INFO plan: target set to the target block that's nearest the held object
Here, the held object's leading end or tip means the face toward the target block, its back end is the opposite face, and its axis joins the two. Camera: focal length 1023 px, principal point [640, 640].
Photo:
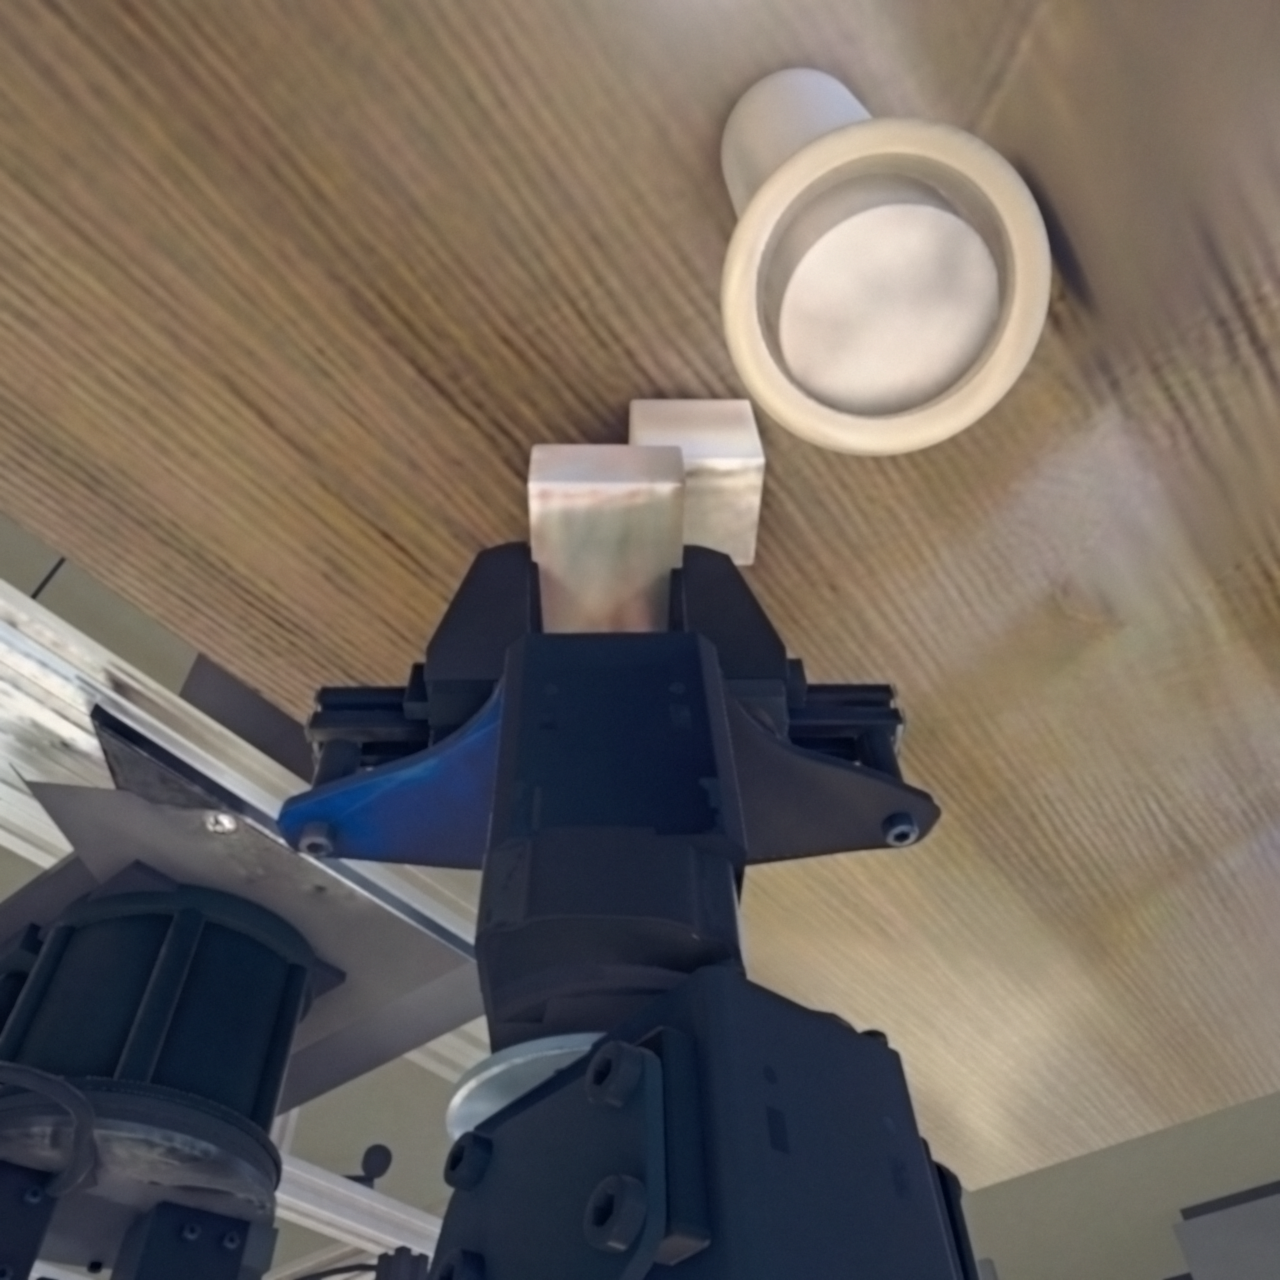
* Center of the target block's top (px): [695, 515]
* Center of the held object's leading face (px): [606, 570]
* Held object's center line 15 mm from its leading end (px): [607, 613]
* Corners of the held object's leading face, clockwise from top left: [532, 443], [682, 444], [669, 676], [543, 677]
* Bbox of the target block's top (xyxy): [630, 458, 765, 567]
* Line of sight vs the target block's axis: 33°
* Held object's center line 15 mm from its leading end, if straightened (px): [607, 614]
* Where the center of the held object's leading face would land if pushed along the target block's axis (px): [606, 524]

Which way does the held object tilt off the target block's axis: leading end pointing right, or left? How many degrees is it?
0°

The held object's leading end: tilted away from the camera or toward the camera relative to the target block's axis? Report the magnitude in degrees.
0°

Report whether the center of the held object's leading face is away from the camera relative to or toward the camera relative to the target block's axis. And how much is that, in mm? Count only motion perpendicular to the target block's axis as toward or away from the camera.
Away, 0.5 mm

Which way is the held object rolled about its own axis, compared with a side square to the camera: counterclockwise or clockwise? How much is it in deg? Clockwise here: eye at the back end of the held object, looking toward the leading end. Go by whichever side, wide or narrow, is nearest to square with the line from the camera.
Clockwise, 1°
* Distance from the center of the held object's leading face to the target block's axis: 20.1 mm
